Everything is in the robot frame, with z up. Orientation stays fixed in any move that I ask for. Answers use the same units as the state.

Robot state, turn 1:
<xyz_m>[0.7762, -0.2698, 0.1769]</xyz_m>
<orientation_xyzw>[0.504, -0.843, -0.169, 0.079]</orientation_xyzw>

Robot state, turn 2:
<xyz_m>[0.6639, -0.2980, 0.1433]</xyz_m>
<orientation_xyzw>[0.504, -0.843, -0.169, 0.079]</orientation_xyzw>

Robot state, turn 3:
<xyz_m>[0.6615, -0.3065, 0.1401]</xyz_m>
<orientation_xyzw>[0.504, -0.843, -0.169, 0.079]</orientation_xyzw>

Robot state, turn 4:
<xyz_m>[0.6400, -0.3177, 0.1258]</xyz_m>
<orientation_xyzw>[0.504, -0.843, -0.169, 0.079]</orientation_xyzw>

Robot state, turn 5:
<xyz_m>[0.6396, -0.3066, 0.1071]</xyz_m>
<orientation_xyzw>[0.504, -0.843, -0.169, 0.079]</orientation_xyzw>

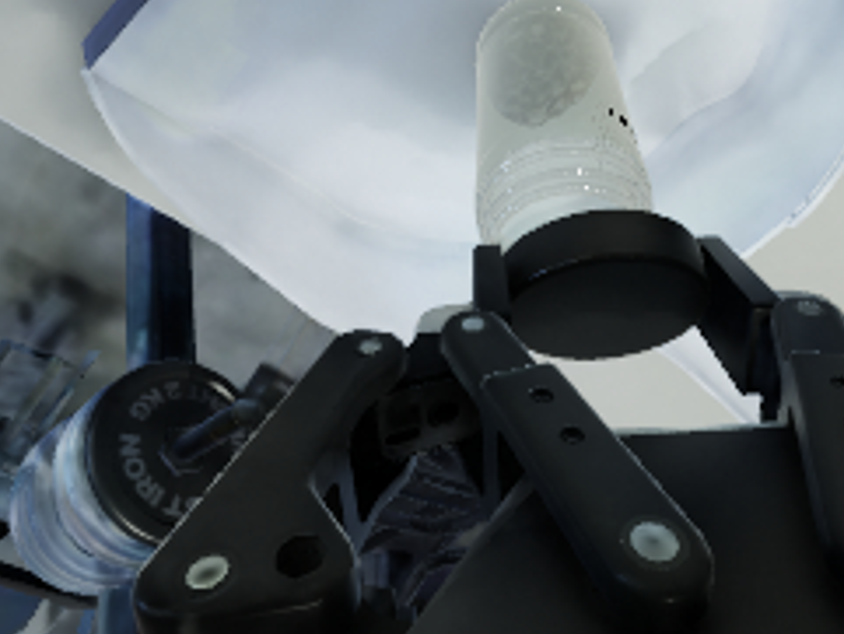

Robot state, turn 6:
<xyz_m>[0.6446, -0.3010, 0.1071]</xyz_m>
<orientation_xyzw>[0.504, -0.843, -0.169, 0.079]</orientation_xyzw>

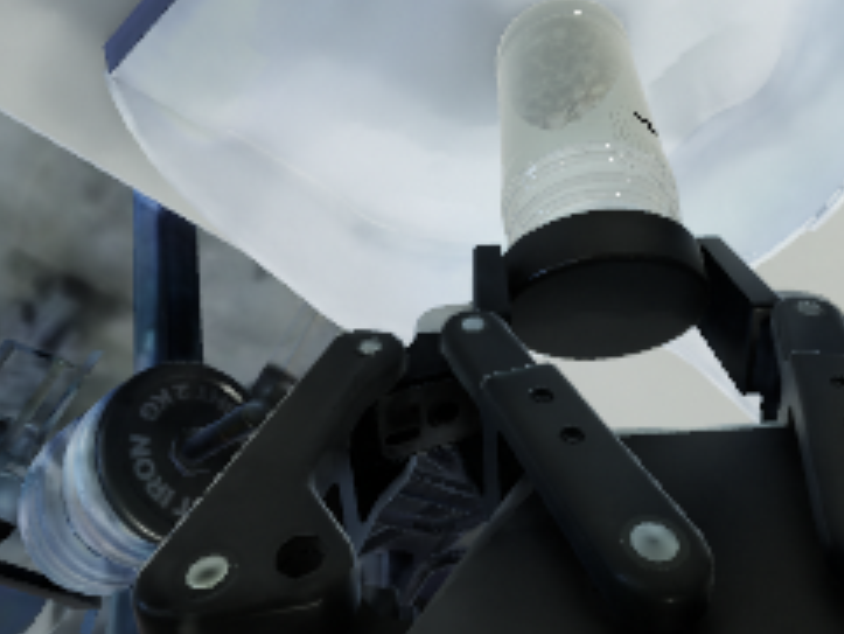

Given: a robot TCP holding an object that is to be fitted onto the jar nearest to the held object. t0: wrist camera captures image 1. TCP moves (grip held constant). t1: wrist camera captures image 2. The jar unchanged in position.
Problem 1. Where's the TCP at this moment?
[0.6446, -0.3010, 0.1071]
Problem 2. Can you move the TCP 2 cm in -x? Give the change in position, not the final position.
[-0.0200, 0.0000, 0.0000]
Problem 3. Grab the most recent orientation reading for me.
[0.504, -0.843, -0.169, 0.079]
